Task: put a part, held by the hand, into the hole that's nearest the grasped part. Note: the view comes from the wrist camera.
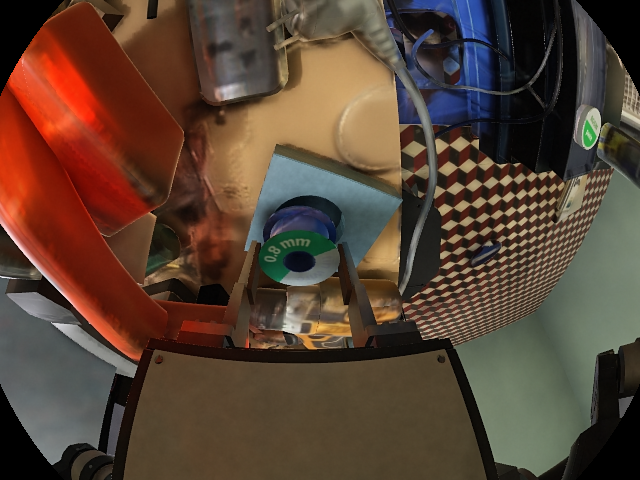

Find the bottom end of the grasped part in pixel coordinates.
(299, 235)
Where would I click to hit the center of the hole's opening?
(307, 227)
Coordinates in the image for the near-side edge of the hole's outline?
(306, 195)
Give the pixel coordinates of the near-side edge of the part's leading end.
(297, 205)
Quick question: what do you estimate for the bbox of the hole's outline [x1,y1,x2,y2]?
[270, 195, 344, 254]
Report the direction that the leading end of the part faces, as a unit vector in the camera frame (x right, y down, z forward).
[-0.05, -0.69, 0.72]
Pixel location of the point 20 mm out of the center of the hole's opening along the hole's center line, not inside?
(309, 244)
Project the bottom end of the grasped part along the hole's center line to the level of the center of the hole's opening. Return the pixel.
(299, 230)
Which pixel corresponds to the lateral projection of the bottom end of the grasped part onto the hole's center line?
(308, 232)
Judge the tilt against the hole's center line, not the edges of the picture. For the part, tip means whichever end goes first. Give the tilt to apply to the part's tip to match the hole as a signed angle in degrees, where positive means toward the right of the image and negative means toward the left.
-2°
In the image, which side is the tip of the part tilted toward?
Right
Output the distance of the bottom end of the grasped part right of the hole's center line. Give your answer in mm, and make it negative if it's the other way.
-7
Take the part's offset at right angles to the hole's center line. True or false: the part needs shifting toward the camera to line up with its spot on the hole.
True
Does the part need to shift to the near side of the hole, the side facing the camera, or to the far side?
near
